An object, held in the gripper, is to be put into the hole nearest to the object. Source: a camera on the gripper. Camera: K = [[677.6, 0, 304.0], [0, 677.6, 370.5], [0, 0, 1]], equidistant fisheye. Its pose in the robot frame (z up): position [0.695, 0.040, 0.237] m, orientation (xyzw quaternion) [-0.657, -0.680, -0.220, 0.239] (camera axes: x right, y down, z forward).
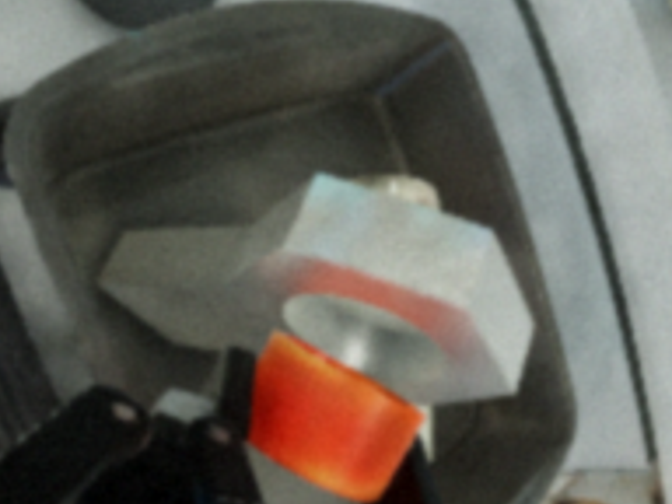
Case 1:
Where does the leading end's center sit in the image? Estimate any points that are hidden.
(351, 372)

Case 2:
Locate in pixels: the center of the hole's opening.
(364, 341)

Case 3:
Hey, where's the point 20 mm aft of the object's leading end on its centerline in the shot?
(311, 442)

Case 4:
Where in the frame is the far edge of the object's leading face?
(356, 371)

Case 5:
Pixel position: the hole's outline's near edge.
(377, 307)

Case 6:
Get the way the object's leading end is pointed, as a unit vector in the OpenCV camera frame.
[0.49, -0.87, -0.07]

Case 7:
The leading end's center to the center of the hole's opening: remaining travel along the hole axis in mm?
9.0 mm

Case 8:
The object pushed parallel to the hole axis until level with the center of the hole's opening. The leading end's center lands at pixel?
(363, 340)

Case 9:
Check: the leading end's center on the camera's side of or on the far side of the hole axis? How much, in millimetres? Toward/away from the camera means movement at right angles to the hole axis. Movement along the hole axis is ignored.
Can't tell exactly from this view: somewhere between 5.0 mm to the camera's side and 5.0 mm to the far side. I'd look again from closer, or from another side.

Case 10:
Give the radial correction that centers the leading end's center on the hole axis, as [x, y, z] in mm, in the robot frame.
[0.2, 0.5, -0.3]

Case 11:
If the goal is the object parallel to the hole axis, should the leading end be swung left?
yes

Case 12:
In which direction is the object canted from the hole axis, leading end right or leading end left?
right

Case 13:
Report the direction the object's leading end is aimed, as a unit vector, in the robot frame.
[-0.88, 0.30, 0.37]

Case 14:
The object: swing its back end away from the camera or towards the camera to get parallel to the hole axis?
towards

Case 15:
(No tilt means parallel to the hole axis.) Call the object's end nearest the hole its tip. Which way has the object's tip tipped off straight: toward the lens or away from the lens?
Toward the lens, by 21°.

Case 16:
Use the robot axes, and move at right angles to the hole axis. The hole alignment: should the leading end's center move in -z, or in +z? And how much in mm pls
-z, 0.3 mm

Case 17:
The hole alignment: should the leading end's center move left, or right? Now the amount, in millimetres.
right, 0.2 mm

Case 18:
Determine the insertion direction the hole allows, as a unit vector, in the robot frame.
[-0.90, 0.44, 0.00]
